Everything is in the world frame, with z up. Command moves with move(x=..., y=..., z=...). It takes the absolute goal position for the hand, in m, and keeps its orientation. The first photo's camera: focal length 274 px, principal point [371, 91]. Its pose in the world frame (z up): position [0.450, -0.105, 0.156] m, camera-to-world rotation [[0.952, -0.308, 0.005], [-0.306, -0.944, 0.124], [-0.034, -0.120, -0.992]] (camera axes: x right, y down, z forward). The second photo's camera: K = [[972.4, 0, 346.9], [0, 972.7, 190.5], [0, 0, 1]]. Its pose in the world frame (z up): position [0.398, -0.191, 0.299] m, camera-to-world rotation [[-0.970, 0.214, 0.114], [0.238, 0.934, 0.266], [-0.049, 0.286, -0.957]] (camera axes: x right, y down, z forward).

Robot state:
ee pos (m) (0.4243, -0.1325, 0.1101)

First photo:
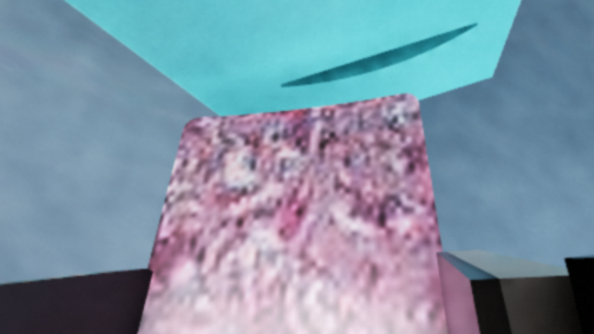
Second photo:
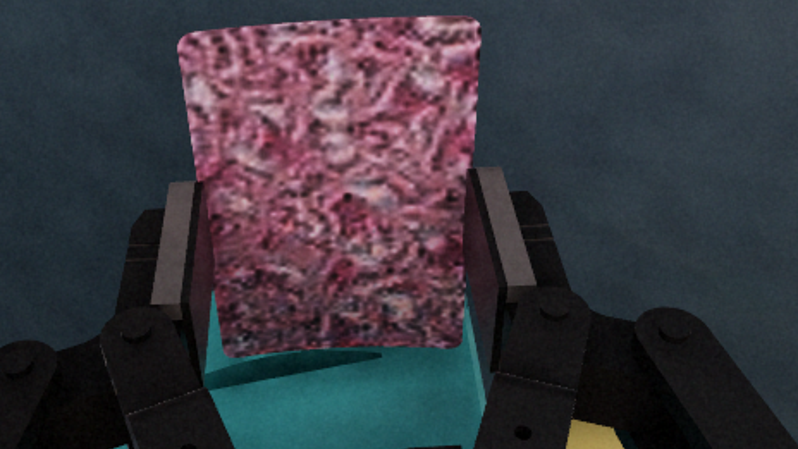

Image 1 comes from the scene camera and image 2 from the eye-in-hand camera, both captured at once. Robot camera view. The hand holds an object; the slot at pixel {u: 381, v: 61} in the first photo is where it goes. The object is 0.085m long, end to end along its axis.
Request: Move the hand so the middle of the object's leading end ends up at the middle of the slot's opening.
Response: move(x=0.4472, y=-0.1245, z=0.0939)
